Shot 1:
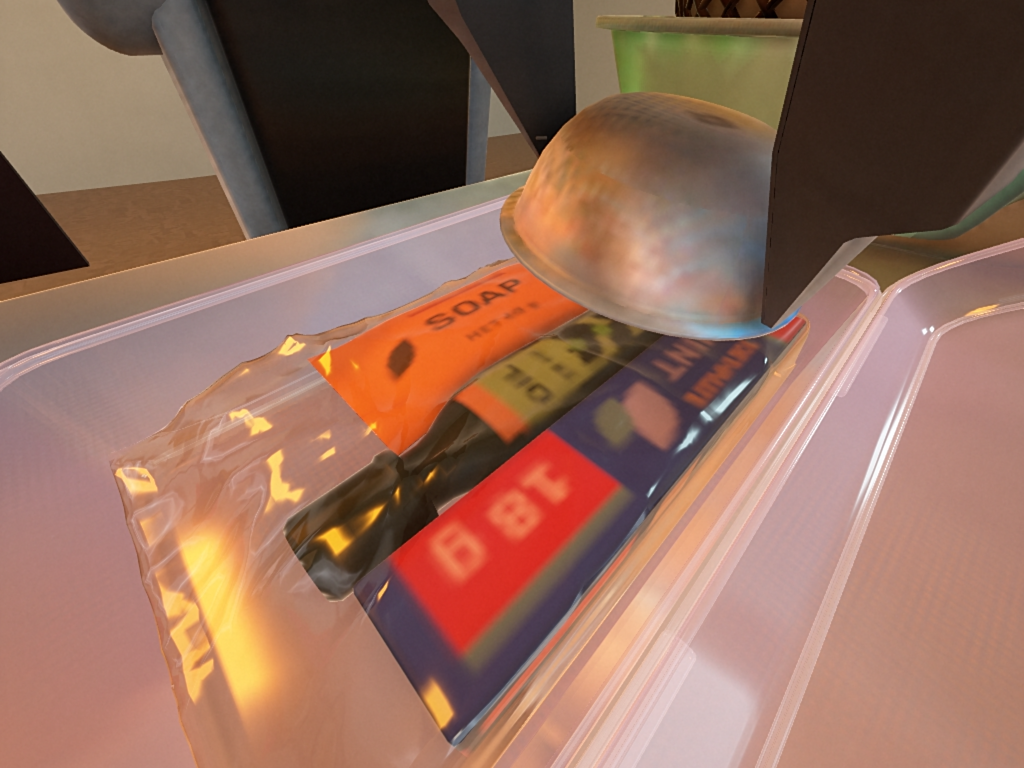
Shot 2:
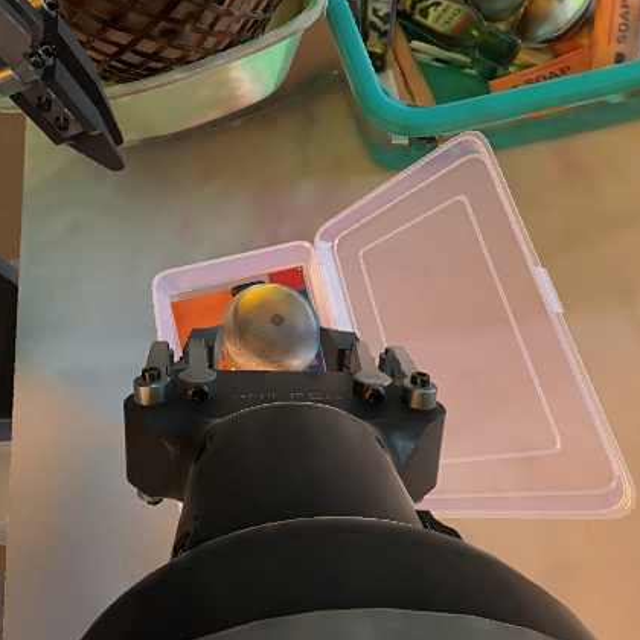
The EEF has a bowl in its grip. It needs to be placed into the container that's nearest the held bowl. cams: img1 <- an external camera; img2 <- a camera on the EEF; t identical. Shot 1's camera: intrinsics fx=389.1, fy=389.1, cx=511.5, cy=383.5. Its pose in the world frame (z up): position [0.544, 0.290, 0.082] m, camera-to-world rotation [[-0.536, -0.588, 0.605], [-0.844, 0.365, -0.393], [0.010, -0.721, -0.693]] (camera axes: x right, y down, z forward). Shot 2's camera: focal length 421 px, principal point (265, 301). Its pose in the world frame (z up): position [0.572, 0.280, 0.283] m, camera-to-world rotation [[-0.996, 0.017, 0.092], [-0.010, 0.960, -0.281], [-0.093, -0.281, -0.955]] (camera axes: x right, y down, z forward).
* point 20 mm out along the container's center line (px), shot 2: (249, 375)
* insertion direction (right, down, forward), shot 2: [0.09, 0.28, 0.96]
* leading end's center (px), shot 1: (647, 239)
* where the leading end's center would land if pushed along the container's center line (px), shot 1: (630, 303)
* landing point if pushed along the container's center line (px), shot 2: (272, 335)
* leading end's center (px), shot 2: (270, 330)

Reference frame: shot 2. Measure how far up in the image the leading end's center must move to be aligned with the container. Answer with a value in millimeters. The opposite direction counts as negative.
-25.8

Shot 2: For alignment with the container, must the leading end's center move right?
no

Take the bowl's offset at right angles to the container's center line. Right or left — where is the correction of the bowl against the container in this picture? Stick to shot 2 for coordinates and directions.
Left
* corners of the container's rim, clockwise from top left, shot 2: (153, 275), (309, 240), (377, 506), (187, 544)

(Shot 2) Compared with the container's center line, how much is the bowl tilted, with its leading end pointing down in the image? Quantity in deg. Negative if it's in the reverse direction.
4

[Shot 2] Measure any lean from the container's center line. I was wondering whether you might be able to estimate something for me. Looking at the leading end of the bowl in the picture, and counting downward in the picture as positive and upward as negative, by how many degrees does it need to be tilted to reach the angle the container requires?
-4°
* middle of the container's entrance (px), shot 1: (504, 315)
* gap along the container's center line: 14.3 mm
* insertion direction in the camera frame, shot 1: [-0.01, 0.72, 0.69]
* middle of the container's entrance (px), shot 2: (253, 379)

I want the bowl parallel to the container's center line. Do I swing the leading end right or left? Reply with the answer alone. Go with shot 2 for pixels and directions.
right

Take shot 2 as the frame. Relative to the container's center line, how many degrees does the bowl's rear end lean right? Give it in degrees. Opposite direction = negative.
8

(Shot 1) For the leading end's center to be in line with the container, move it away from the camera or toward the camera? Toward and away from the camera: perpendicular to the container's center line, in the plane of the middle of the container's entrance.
toward
